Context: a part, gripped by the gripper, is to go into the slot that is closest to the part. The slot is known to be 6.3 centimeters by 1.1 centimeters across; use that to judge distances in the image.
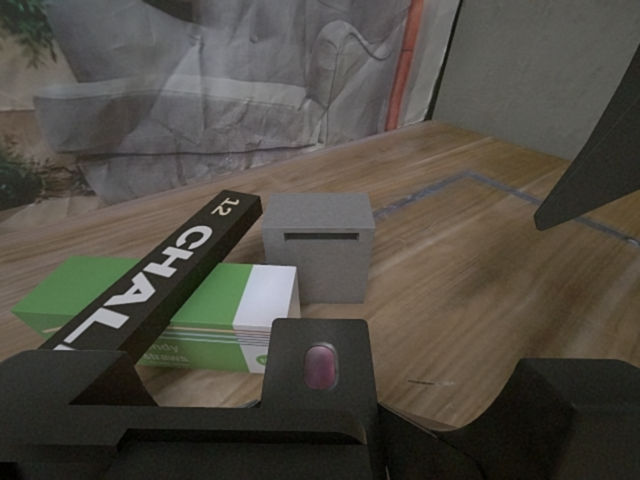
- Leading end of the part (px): (319, 321)
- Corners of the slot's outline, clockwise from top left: (283, 232), (359, 232), (358, 243), (284, 242)
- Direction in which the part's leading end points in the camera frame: [0.01, -0.69, 0.72]
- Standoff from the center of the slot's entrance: 74.5 mm
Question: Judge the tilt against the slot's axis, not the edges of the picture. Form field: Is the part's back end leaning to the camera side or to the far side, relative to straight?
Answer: The back end leans 3° to the far side.
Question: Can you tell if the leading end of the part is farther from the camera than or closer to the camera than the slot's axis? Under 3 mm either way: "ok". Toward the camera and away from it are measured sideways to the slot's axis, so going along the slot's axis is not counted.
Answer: Farther
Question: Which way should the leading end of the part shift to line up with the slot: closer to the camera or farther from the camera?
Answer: Closer
